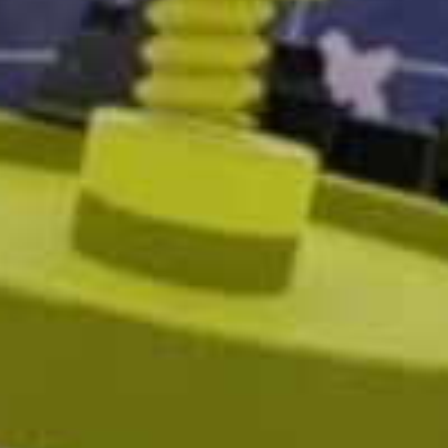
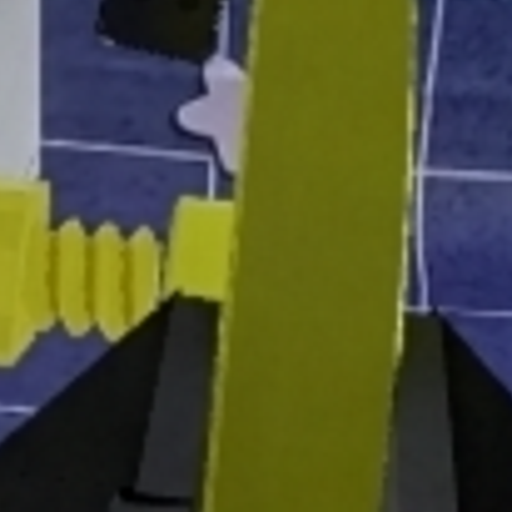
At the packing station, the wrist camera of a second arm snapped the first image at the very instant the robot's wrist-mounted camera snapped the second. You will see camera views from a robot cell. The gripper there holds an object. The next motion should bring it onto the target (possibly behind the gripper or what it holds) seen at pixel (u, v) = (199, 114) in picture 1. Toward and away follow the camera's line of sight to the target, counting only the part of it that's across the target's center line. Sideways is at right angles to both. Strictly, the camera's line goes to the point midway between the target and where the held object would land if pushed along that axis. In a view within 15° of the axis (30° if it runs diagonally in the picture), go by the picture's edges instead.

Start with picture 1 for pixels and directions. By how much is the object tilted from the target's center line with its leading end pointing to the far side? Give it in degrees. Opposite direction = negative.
-1
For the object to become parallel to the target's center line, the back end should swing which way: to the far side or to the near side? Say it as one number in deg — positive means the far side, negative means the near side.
-1
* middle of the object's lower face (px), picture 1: (206, 132)
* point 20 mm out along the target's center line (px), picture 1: (180, 225)
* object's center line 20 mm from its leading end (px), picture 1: (184, 241)
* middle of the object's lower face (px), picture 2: (168, 304)
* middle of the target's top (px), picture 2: (154, 294)
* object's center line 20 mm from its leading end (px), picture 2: (275, 313)
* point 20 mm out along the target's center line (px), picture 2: (261, 305)
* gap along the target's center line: 2.8 mm
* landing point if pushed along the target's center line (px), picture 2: (153, 302)
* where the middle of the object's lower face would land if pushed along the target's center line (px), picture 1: (208, 116)
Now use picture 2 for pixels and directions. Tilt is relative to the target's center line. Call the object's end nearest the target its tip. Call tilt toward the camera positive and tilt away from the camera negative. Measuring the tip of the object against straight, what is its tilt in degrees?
-2°
